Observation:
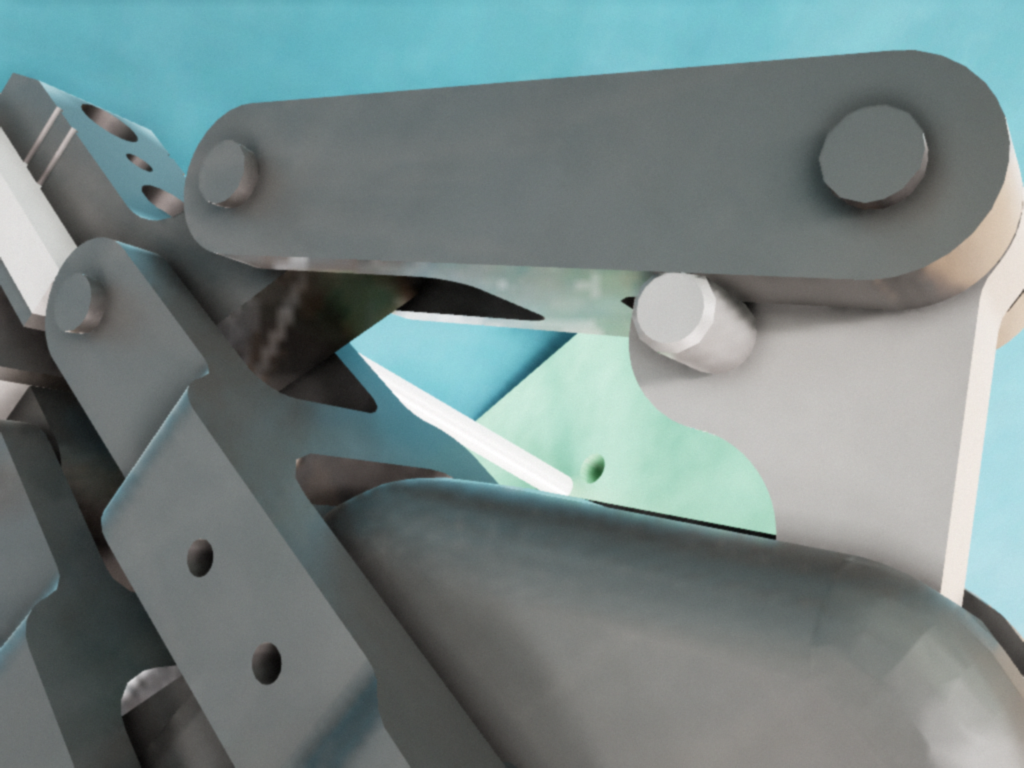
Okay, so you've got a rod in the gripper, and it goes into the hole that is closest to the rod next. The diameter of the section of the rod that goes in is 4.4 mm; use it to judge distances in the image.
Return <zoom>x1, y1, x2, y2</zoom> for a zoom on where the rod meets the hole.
<zoom>420, 360, 620, 560</zoom>
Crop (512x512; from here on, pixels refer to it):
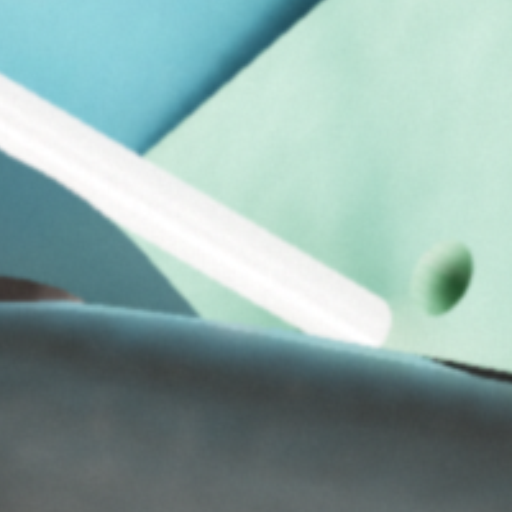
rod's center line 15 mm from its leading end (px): (202, 232)

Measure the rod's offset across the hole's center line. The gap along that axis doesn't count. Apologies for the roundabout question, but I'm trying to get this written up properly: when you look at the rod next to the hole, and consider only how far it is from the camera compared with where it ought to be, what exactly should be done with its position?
Move it closer to the camera

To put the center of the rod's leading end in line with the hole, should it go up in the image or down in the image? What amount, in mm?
5 mm up

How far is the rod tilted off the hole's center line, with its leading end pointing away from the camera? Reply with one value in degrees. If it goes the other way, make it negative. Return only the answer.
-7

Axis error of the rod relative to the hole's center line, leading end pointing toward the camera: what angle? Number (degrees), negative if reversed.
7
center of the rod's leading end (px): (372, 332)
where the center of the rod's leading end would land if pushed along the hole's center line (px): (375, 334)
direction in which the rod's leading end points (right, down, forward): [0.74, 0.47, 0.48]
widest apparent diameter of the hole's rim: 82 px
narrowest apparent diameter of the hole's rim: 56 px

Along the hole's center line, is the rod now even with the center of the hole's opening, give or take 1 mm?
yes
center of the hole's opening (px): (441, 277)

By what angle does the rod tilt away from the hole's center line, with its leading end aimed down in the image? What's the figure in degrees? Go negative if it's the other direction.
3

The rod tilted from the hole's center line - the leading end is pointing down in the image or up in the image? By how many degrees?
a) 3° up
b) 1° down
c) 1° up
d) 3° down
d
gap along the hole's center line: 0 mm
